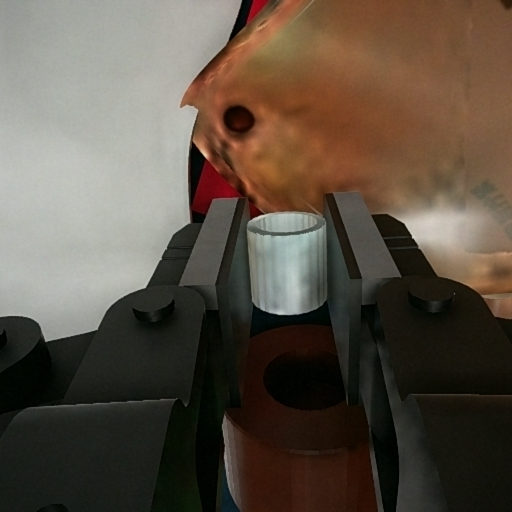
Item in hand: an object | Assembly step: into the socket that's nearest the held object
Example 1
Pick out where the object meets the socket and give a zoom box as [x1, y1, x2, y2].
[190, 160, 460, 430]
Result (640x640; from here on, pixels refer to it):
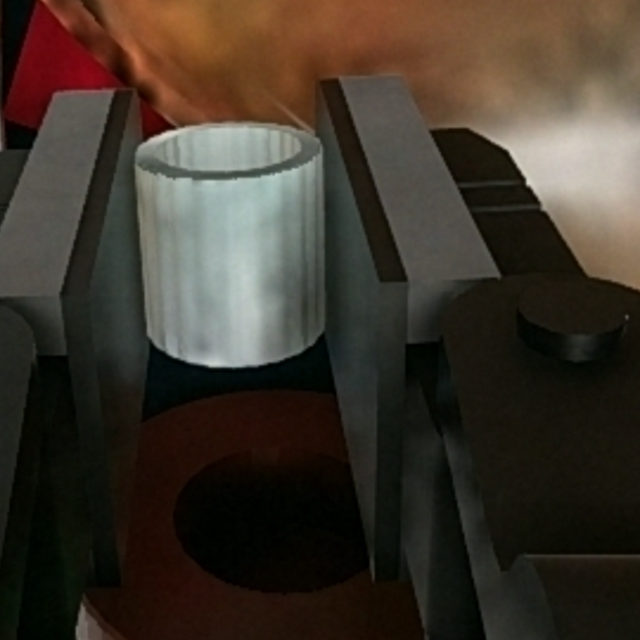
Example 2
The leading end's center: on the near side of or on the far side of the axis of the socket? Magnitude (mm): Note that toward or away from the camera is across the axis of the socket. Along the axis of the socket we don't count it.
2 mm to the far side
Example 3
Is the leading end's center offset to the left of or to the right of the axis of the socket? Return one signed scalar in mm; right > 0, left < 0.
-4
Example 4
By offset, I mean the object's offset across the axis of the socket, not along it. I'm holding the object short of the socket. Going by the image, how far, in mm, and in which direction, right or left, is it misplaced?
4 mm, left
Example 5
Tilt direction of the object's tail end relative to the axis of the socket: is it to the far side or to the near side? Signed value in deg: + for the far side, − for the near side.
5
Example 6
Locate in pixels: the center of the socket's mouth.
(280, 514)
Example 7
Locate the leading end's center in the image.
(235, 328)
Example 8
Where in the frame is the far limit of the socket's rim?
(277, 446)
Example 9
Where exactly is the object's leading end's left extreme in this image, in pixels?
(145, 330)
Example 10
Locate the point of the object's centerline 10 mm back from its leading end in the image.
(230, 221)
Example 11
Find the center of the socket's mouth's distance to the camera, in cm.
10.9 cm
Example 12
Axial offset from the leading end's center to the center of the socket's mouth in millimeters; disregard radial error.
19 mm
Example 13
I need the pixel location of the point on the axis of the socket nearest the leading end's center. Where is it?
(278, 339)
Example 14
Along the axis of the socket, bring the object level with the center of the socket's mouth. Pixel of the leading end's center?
(240, 500)
